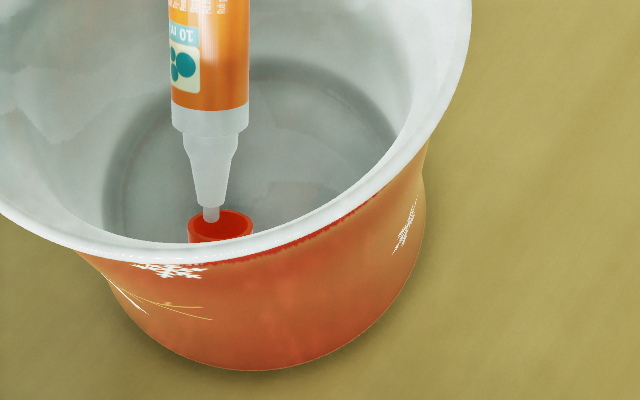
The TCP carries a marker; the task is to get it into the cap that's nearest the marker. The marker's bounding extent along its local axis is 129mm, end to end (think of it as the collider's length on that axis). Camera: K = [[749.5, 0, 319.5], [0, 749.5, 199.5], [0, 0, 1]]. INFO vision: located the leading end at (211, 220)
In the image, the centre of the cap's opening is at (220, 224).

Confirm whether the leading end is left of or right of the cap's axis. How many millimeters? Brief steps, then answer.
Leading end at (211, 220), cap at (220, 224)
Gap along the axis ≈ 0.1 mm
Pushed straight in, it lands at (211, 220)
Its miss has a component of 9.1 px left
Scale that way ≈ 4.33 px/mm
Offset = 9.1 / 4.33 = 2.1 mm
=> 2.1 mm left
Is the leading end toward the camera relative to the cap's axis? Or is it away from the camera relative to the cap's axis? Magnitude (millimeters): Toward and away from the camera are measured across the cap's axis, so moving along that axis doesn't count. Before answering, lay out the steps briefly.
Leading end at (211, 220), cap at (220, 224)
Gap along the axis ≈ 0.1 mm
Pushed straight in, it lands at (211, 220)
Its miss has a component of 4.0 px away from the camera
Scale that way ≈ 2.1 px/mm
Offset = 4.0 / 2.1 = 1.9 mm
=> 1.9 mm away
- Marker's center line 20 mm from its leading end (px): (210, 141)
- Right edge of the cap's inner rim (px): (248, 224)
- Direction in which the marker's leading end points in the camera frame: [-0.06, 0.89, 0.46]
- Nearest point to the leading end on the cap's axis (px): (220, 224)
